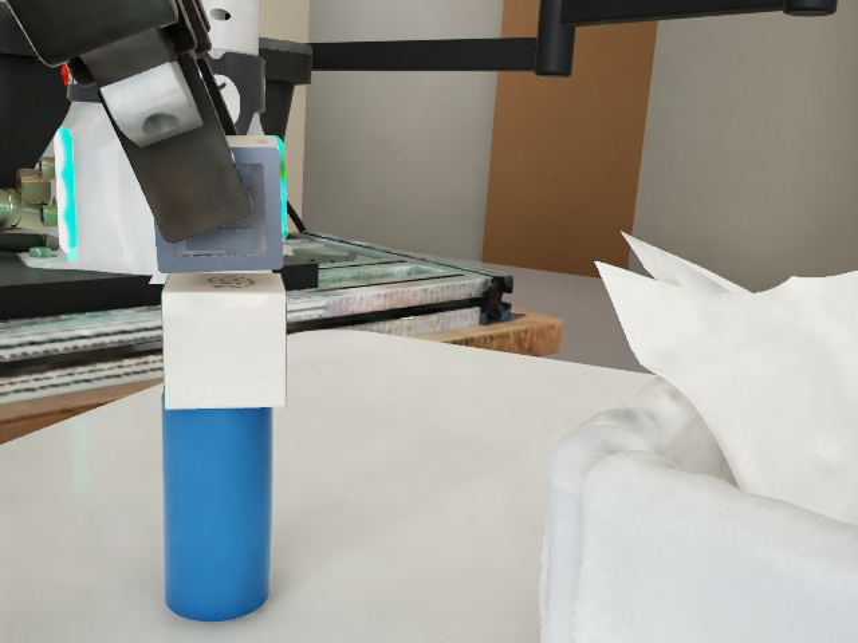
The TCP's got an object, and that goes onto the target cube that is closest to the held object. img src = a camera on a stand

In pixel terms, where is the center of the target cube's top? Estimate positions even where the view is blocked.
[225, 281]

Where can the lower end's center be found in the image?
[223, 257]

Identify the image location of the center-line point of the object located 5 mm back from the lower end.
[222, 239]

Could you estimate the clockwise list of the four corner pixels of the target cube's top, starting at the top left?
[168, 270], [281, 272], [287, 293], [159, 291]

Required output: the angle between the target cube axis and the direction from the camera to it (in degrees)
79.5 degrees

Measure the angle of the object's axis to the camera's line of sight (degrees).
77.2 degrees

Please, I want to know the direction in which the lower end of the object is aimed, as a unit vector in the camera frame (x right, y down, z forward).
[-0.02, 0.96, 0.29]

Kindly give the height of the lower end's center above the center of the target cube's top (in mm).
5.6 mm

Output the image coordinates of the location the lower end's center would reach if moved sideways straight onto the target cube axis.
[225, 259]

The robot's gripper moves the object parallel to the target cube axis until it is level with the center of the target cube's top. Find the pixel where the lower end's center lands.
[223, 279]

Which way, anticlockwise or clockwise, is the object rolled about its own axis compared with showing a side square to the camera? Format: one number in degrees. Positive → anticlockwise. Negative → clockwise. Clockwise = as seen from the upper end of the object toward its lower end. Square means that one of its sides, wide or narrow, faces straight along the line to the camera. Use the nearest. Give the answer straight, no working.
-2.1

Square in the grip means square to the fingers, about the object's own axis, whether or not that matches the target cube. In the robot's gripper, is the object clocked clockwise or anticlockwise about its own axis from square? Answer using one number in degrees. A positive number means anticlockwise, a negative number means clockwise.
2.1

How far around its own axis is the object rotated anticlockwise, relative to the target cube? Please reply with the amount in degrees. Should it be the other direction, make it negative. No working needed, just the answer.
-0.9

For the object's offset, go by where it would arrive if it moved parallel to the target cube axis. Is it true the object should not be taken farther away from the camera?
Yes

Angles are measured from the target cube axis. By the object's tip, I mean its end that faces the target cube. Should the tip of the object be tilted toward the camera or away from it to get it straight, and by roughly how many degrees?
Toward the camera, 3.8°

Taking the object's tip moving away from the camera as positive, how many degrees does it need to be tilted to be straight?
-3.8°

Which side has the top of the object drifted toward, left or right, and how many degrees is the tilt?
Left, 3.4°
